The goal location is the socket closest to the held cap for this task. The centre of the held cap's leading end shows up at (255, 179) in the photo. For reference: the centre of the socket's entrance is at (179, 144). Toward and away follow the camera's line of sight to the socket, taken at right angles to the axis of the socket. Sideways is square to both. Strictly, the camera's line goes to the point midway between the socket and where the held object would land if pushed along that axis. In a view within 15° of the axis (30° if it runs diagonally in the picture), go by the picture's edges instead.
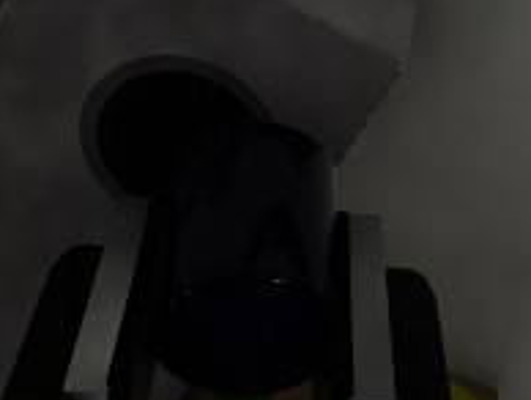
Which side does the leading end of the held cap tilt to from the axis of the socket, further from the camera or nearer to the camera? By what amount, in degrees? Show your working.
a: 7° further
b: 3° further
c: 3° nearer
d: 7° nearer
If it were straight, the held cap would be seen about 38° from end-on
It's seen about 45° from end-on
Its tail end leans 45 - 38 = 7° further from the camera, so its leading end points nearer to the camera
=> d
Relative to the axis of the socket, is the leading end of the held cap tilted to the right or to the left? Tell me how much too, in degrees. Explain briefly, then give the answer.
Leading end at (255, 179)
20 mm back along its center line: (248, 297)
If it were straight, that would be at (222, 277)
The difference has a component of 32.0 px to the right
At about 8.11 px/mm, that's 32.0 / 8.11 = 3.9 mm
Its tail end leans asin(3.9 / 20) = 11° that way, so its leading end points to the left
=> 11° left
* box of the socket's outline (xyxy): [96, 71, 264, 214]
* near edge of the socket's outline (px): (205, 77)
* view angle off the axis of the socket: 37°
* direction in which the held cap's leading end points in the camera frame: [-0.05, -0.56, 0.83]
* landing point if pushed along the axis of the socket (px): (264, 152)
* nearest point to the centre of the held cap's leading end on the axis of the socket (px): (167, 172)
